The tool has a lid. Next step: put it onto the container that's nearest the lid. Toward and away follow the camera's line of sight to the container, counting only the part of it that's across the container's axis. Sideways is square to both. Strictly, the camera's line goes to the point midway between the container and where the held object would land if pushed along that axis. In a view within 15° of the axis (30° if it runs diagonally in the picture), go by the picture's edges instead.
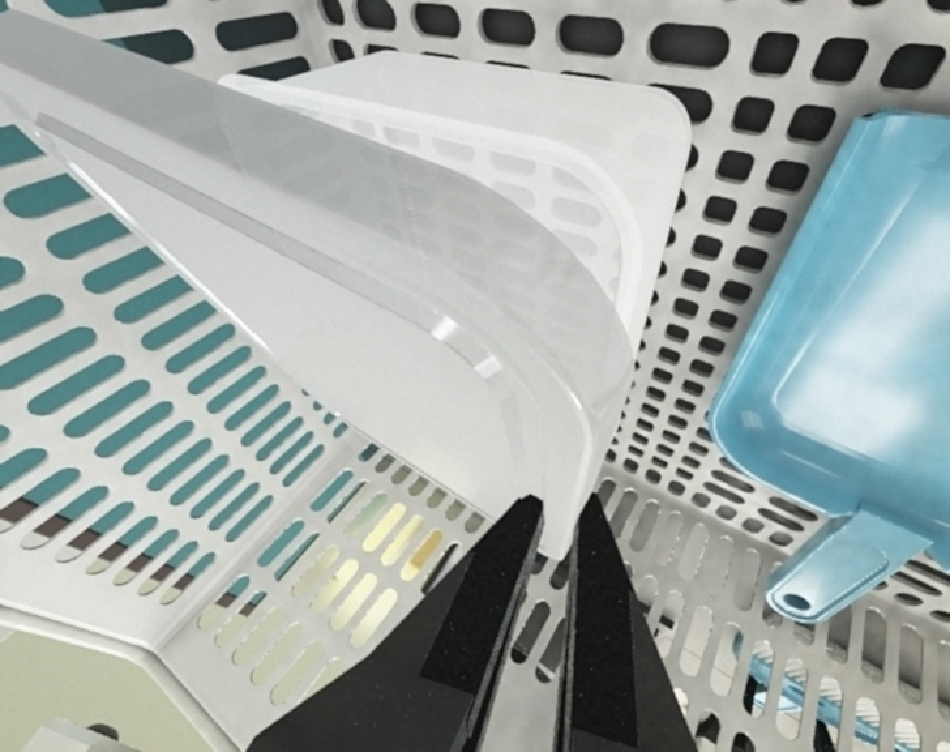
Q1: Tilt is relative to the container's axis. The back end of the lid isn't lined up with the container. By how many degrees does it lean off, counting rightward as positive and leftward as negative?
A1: +5°
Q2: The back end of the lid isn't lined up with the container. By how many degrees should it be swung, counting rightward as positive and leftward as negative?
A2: -5°
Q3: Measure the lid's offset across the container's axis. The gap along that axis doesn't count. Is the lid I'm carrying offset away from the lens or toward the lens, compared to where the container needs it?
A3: It's offset toward the lens.
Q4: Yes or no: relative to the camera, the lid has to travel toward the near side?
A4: No
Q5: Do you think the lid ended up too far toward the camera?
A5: Yes
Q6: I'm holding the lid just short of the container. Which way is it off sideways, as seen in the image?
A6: Left.
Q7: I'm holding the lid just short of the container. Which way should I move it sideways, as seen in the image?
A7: Right.
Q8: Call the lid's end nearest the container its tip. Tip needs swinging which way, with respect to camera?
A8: Away from the camera.
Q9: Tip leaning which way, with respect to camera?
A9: Toward the camera.
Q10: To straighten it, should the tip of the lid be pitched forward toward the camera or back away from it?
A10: The tip should be pitched back away from the camera.
